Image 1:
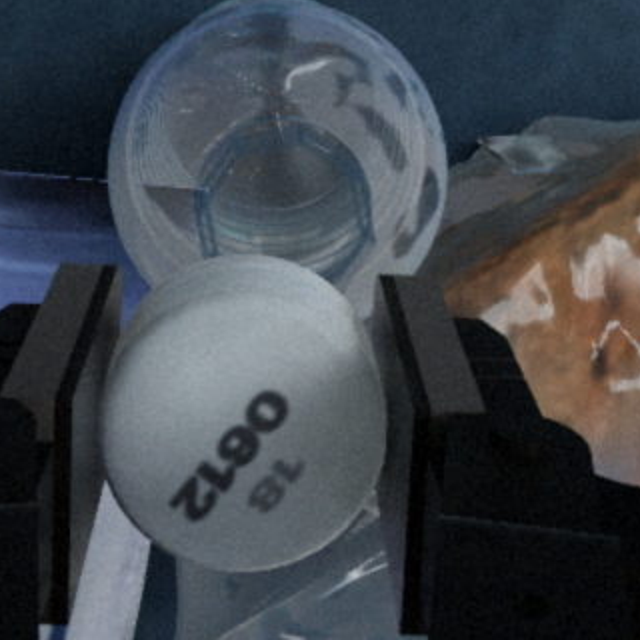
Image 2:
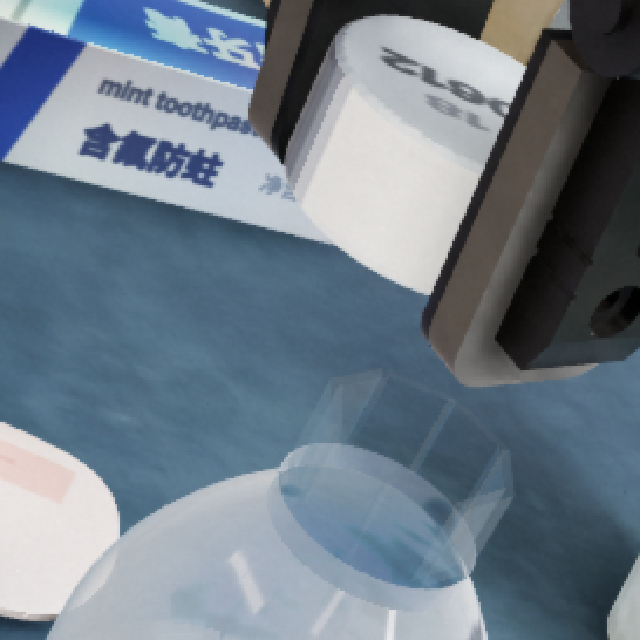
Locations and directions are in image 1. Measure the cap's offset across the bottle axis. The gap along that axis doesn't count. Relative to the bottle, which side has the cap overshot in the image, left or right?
Left
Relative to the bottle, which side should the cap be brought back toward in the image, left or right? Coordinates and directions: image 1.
Right
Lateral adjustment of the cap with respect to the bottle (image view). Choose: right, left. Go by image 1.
Right
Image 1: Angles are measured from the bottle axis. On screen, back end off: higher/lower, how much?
Lower, 3°
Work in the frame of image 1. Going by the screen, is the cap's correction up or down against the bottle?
The correction is up on the screen.
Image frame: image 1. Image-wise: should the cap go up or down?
Up
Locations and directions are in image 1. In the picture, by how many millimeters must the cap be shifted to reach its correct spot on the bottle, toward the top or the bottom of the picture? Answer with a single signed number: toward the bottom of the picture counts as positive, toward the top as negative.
-12.6 mm
